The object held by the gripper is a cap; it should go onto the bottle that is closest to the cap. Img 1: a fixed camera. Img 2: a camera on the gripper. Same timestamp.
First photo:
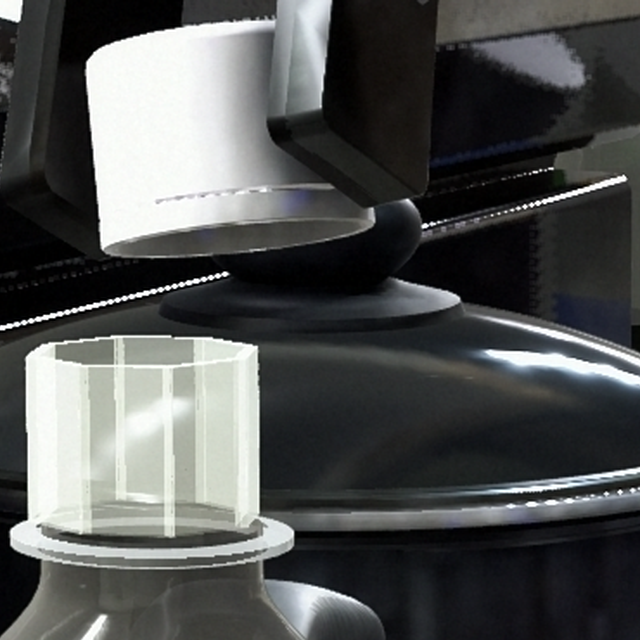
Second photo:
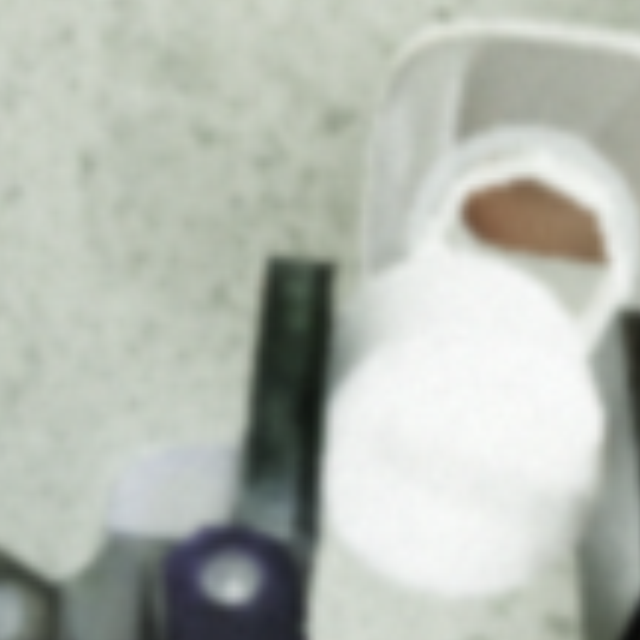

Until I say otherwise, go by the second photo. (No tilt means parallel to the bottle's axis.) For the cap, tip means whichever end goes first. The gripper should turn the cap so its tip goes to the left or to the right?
So the tip goes to the right.

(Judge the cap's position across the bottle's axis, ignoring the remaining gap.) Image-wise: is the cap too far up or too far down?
Too far down

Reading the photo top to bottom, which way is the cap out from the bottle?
Toward the bottom

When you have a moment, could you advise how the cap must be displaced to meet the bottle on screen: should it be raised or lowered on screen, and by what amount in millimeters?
Raised, 11.0 mm

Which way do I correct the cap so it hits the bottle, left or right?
right

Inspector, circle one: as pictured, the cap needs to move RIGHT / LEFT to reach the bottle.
Right

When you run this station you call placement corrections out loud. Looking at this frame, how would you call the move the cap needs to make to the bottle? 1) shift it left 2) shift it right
2

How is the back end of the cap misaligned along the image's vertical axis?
Tilted down

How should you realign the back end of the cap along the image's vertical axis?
Tilt it up
